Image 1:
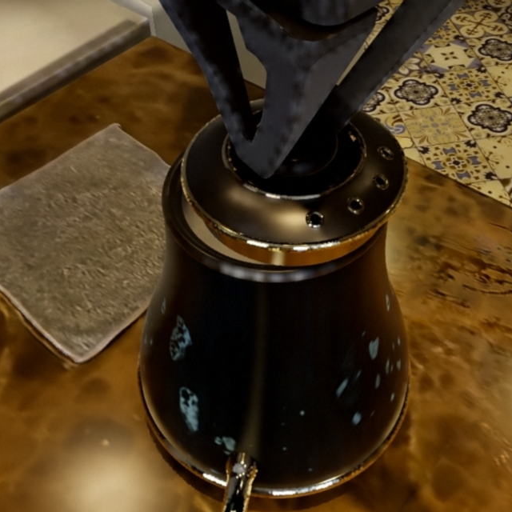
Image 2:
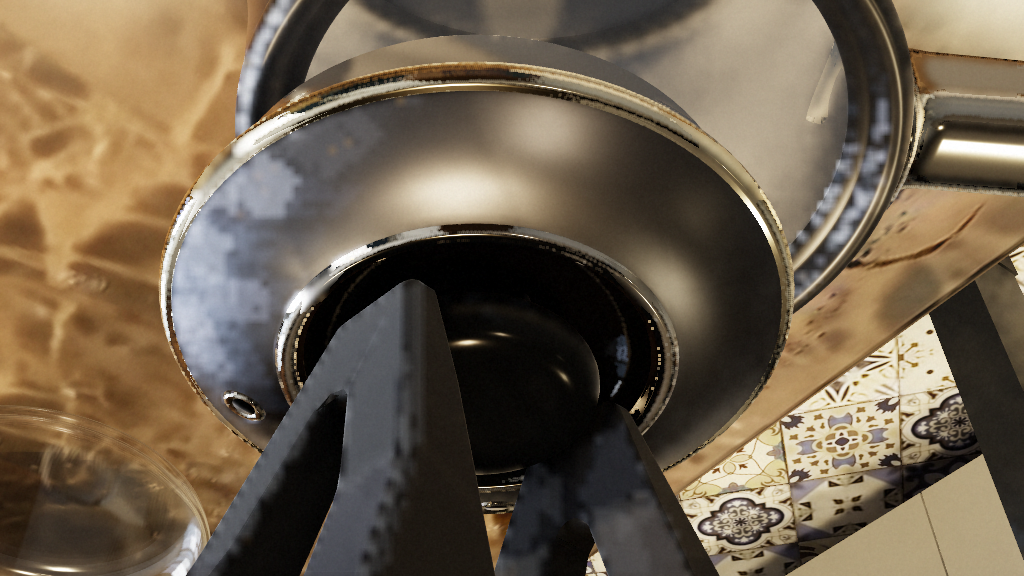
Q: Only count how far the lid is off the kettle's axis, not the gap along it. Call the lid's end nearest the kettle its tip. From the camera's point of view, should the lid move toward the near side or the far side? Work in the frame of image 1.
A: Toward the far side.

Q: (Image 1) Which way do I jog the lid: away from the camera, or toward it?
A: away

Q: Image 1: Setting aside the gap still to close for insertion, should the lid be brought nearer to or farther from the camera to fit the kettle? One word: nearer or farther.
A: farther

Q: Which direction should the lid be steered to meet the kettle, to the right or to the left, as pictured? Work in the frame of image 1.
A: It should be steered to the left.

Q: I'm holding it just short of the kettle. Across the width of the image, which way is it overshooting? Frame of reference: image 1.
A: To the right.

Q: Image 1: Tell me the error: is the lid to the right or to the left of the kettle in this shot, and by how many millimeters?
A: To the right, 6 millimeters
